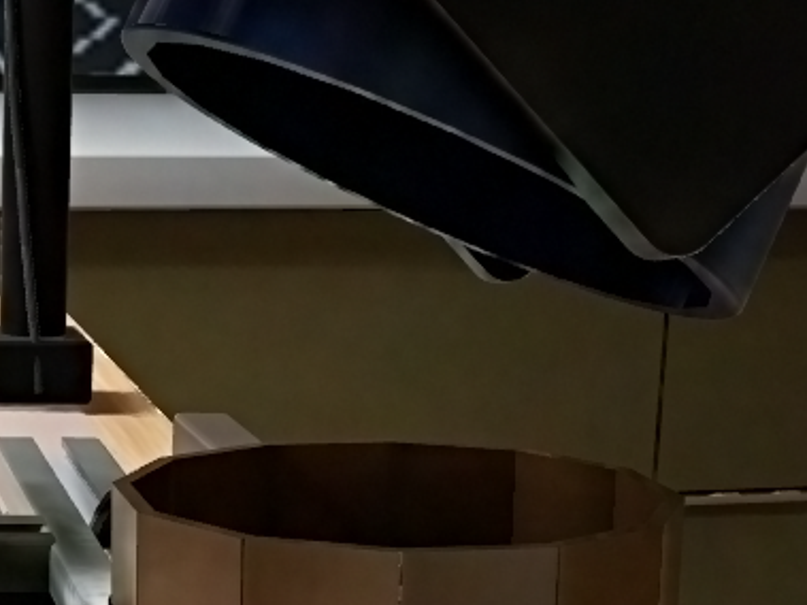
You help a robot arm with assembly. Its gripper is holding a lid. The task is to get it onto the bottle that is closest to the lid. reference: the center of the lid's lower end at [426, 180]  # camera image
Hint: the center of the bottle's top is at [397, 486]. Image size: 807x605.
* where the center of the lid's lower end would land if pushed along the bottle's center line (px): [410, 492]
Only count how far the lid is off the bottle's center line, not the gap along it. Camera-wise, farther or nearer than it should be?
Nearer
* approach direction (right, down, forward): [-0.02, 0.97, 0.25]
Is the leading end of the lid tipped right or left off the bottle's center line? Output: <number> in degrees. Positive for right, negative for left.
-22
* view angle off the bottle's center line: 79°
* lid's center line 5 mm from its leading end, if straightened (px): [429, 112]
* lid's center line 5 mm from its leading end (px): [454, 119]
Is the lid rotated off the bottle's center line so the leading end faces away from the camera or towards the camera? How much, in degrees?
towards, 13°
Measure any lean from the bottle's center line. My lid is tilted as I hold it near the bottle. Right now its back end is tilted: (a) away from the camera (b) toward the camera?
a
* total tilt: 25°
